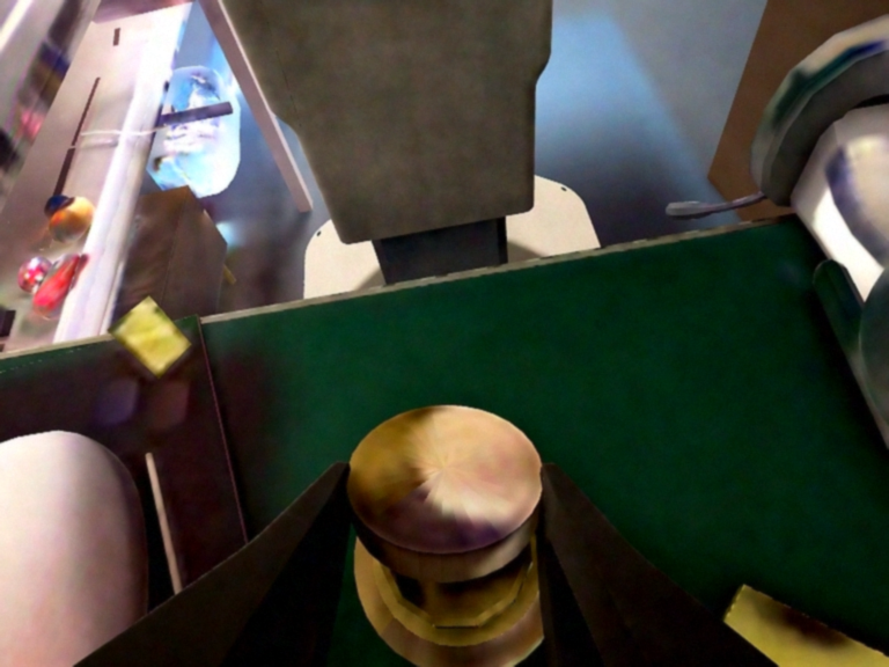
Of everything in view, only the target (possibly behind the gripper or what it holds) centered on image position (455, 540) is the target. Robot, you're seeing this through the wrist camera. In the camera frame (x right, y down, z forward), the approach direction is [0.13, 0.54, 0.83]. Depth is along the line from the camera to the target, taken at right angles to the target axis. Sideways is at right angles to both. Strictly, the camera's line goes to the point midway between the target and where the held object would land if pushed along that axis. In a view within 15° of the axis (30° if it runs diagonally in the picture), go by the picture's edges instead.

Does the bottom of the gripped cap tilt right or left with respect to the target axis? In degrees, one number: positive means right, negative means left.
-15.2
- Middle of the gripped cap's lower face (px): [445, 496]
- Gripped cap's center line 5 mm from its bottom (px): [444, 479]
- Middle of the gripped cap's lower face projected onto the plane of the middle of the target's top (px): [451, 509]

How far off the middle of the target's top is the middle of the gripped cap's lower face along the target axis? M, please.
Can't tell exactly from nearly end-on: probably 0.0020 to 0.0160 m. A side view would settle it.

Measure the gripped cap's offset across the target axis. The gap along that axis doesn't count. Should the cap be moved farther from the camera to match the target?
No
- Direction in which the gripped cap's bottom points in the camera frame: [0.02, 0.85, 0.53]

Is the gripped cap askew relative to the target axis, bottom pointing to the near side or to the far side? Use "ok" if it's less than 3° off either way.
Near side
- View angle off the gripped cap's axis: 41.3°
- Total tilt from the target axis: 25.3°
